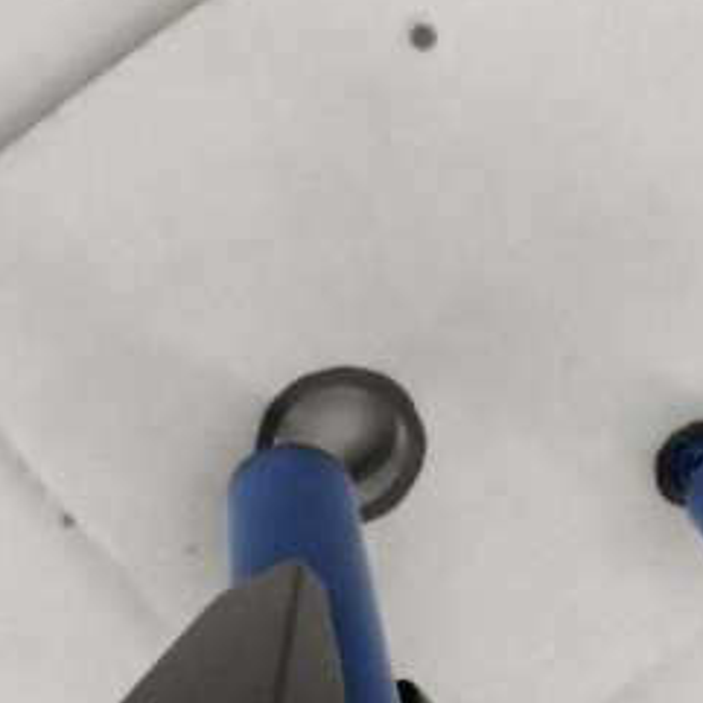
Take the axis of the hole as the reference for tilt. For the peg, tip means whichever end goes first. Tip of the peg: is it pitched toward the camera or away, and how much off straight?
Toward, 9°

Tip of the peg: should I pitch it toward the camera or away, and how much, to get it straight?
Away, 9°

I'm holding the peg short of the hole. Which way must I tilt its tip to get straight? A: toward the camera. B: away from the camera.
B

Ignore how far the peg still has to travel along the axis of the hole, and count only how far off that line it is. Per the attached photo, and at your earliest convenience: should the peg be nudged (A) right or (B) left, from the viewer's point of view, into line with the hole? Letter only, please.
A

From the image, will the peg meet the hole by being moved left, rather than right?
No

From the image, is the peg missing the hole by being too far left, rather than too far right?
Yes

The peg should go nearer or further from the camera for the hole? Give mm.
Nearer, 2 mm.

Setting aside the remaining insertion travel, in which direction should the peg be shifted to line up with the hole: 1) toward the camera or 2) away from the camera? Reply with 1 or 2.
1

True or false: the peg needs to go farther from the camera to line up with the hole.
False
